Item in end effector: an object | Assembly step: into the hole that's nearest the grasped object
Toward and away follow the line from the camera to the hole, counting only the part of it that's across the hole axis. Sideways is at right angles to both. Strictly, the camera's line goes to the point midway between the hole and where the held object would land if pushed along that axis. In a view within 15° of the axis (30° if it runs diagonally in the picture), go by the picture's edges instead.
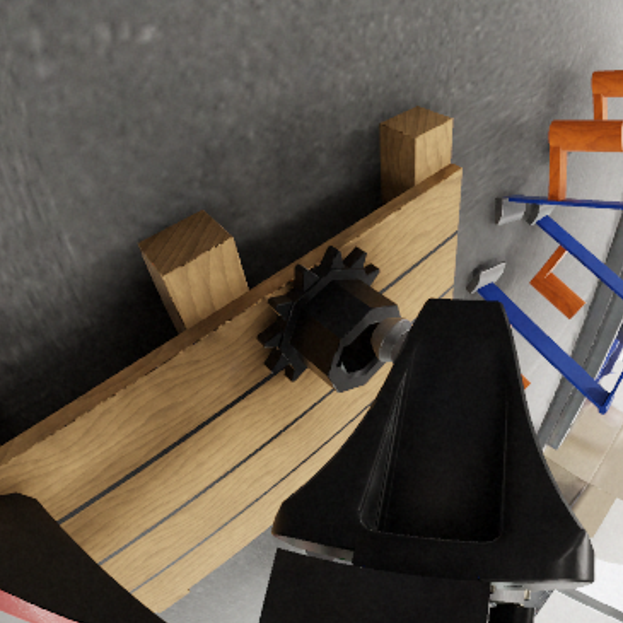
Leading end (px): [382, 332]
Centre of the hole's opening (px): [365, 350]
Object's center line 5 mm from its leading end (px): [393, 339]
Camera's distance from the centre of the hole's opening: 16.9 cm
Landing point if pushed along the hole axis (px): [368, 322]
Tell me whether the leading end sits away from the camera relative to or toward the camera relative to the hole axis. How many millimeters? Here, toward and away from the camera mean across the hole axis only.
Toward, 10 mm
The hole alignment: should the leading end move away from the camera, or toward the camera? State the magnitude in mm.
Away, 10 mm
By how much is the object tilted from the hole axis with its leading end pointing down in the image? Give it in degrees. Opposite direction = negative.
1
